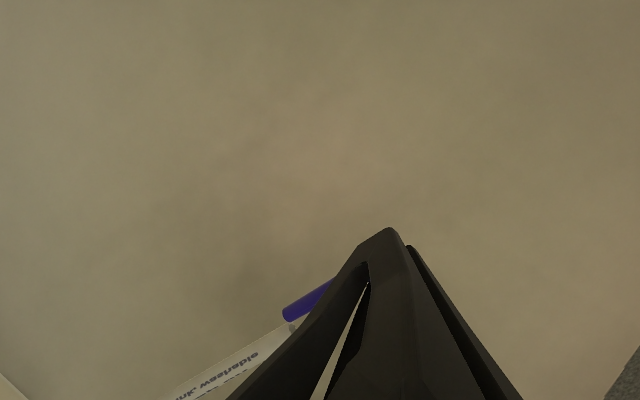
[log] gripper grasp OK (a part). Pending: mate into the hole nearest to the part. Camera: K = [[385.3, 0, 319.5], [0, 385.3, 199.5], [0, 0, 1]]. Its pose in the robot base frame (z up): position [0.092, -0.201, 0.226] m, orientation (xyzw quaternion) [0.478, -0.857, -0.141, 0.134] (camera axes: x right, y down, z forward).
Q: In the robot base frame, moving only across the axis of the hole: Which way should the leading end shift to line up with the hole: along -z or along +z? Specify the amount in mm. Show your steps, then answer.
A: Move toward the bottom of the picture ≈ 6.3 mm, along [-0.82, -0.02, 0.57]
Move to the far side ≈ 6.8 mm, along [-0.57, -0.03, -0.82]
z: 6.3 × 0.57 + 6.8 × -0.82 = -2.0 mm
Answer: -z, 2.0 mm

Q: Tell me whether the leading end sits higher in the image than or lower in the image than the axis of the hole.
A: Higher

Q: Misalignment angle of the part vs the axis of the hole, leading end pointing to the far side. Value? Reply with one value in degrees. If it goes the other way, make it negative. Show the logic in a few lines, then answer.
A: If it were straight, the part would be seen about 70° from end-on
It's seen about 44° from end-on
Its tail end leans 70 - 44 = 26° to the near side, so its leading end points to the far side
Answer: 26

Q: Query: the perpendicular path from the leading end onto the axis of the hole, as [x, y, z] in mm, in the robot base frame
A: [-9.1, -0.3, -2.0]

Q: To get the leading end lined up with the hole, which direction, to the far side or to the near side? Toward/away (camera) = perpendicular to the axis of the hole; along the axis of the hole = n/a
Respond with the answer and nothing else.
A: Far side

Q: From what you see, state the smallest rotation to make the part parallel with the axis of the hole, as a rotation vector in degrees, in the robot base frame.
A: [22, 1, -14]

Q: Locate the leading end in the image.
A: [288, 314]

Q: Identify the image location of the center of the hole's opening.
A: [293, 331]

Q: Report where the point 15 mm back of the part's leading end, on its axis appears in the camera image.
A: [314, 299]

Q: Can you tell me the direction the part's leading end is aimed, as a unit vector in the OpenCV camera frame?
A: [-0.66, 0.52, 0.55]

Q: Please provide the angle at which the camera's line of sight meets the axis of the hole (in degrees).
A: 70 degrees

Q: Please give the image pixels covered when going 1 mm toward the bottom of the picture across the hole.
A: 2.7

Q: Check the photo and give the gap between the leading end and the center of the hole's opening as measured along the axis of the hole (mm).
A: 3.8 mm

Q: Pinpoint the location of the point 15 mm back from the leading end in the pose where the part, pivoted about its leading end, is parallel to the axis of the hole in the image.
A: [322, 294]

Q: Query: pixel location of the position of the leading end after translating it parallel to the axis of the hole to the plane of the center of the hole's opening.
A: [280, 319]
